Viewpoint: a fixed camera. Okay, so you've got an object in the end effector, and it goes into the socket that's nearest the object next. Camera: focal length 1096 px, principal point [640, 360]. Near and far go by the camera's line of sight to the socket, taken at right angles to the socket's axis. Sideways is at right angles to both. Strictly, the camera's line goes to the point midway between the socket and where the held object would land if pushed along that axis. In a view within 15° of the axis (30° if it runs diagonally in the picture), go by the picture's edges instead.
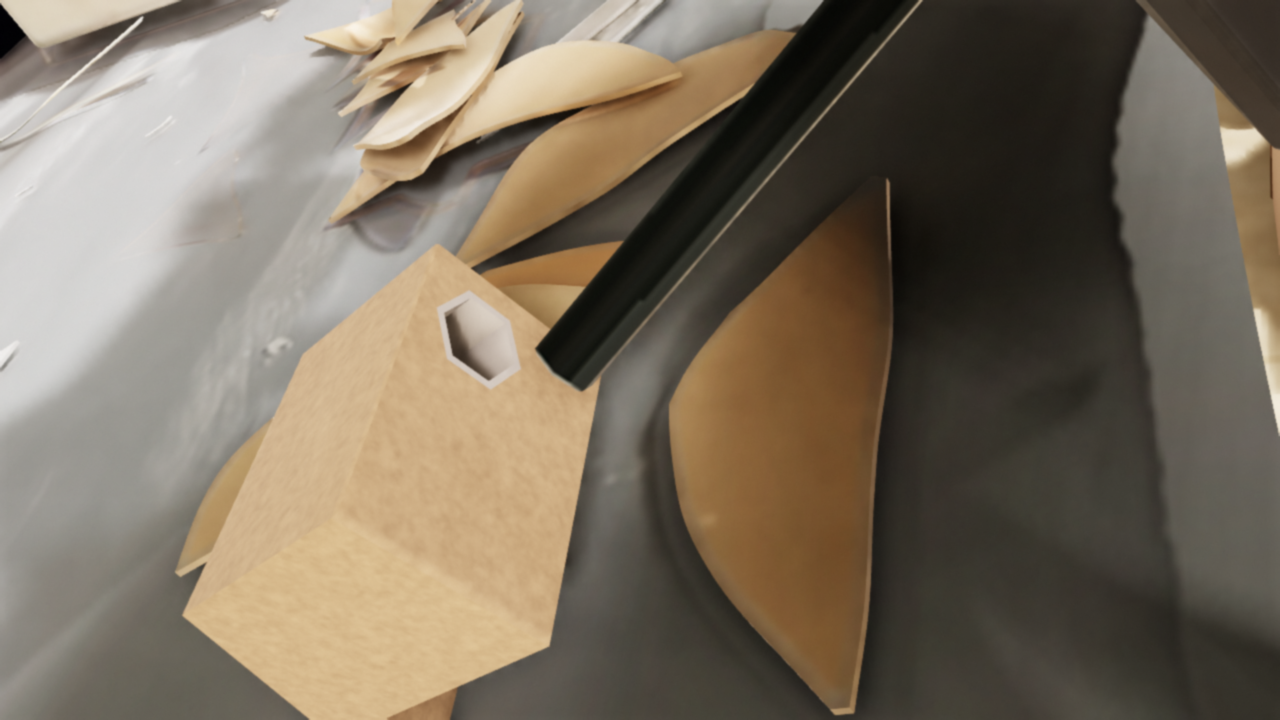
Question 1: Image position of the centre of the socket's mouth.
[479, 338]
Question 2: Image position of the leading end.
[560, 370]
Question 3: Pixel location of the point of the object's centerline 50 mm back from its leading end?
[835, 46]
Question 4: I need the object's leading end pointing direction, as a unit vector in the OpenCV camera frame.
[-0.63, 0.73, 0.26]
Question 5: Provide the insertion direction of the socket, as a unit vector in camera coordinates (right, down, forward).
[-0.70, 0.44, 0.56]
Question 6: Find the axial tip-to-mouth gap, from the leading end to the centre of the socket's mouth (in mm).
12 mm
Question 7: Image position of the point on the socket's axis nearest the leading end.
[537, 297]
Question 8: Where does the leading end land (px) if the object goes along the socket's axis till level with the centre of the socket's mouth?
[500, 410]
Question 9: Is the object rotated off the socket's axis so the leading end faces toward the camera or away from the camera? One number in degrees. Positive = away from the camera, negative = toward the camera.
-20
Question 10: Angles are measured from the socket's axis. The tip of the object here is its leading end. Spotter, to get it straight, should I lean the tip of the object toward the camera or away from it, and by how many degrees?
Away from the camera, 20°
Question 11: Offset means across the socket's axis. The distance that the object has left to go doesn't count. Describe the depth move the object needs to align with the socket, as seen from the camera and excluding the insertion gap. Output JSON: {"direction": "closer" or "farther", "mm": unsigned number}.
{"direction": "farther", "mm": 5}
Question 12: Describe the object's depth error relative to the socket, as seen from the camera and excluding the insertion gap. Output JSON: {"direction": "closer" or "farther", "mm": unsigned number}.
{"direction": "closer", "mm": 5}
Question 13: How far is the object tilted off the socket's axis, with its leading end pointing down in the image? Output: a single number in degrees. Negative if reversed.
+15
